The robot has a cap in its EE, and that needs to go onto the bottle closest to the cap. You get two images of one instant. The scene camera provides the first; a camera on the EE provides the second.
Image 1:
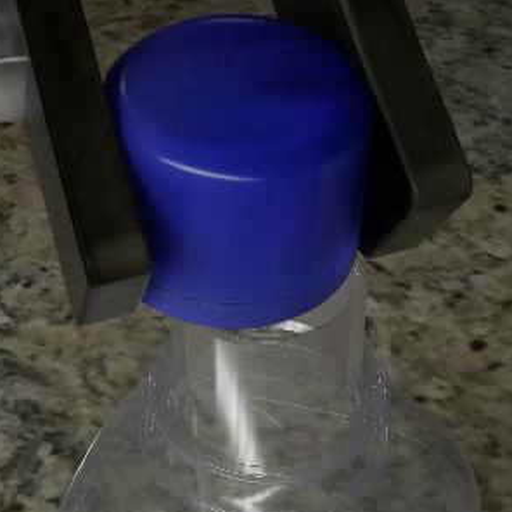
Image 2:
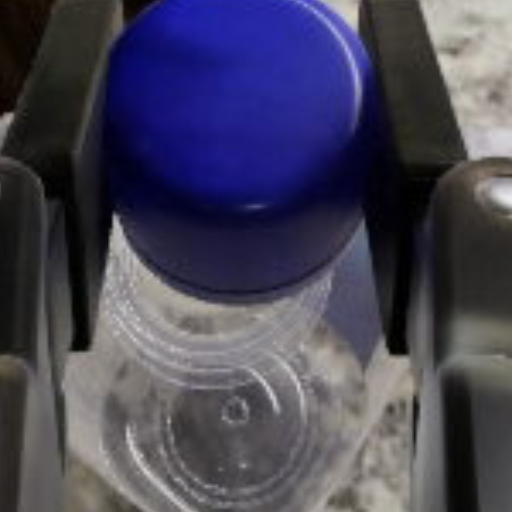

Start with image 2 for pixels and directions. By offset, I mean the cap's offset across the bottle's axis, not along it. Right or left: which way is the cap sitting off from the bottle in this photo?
right
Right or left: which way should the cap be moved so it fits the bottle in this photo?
left
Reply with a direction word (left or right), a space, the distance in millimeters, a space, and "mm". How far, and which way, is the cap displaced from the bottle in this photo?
right 5 mm
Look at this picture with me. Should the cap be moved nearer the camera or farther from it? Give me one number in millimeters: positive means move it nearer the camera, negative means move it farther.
-1 mm
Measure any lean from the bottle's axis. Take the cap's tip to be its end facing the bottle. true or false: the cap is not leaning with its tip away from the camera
true
